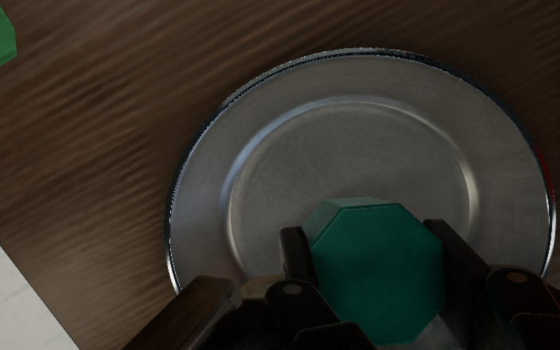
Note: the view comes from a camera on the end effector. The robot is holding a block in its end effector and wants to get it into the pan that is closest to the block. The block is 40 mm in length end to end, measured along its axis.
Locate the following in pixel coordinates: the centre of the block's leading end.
[351, 253]
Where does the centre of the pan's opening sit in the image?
[355, 242]
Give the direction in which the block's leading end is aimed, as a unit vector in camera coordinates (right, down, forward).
[-0.01, 0.02, 1.00]
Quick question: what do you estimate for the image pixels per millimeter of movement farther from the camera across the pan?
2.6
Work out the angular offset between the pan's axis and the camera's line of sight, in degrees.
27
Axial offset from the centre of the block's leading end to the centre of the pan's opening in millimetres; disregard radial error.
8.9 mm
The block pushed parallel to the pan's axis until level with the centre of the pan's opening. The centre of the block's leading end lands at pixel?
[348, 241]
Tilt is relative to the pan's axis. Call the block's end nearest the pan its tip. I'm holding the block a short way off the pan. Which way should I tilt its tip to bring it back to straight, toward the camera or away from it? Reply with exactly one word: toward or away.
toward
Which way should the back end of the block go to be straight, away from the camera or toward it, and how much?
Away from the camera, 17 degrees.
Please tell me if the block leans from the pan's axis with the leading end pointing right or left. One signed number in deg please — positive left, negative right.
+8
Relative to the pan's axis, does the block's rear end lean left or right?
right
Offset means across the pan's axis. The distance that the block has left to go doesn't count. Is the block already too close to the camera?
Yes
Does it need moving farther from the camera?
Yes.
